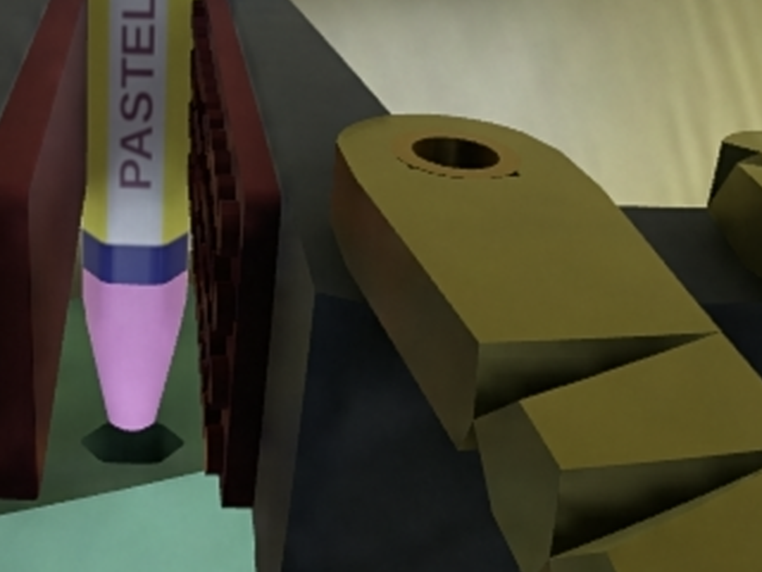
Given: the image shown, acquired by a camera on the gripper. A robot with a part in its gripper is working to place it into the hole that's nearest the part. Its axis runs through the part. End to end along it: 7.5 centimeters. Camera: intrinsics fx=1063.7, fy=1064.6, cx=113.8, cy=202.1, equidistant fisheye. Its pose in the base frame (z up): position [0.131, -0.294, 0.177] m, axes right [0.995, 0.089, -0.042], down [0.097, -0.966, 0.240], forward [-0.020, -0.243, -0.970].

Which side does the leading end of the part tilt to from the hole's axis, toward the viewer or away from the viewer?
away

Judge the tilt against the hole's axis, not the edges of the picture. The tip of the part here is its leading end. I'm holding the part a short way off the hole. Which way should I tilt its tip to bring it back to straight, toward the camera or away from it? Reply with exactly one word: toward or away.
toward

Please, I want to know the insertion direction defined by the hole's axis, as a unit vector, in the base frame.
[0.09, -1.00, 0.00]

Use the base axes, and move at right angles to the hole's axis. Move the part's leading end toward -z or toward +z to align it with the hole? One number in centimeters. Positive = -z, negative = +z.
+0.31

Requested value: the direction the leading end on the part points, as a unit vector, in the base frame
[0.07, -0.99, -0.07]

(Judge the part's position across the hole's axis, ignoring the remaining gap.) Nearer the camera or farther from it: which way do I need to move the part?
Farther from it.

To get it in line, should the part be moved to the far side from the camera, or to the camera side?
To the far side from the camera, 3.1 mm.

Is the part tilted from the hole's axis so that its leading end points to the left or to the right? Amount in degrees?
left, 1°

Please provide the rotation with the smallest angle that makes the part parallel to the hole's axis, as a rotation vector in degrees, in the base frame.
[-4, 0, 1]

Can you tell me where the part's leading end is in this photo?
(131, 422)

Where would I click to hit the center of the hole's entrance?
(132, 441)

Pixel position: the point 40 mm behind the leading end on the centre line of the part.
(138, 79)

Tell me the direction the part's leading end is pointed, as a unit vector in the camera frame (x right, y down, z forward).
[-0.01, 0.95, 0.31]

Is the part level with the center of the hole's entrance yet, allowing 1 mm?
no

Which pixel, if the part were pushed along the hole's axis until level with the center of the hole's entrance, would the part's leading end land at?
(131, 453)

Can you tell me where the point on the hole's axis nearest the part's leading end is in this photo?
(132, 411)
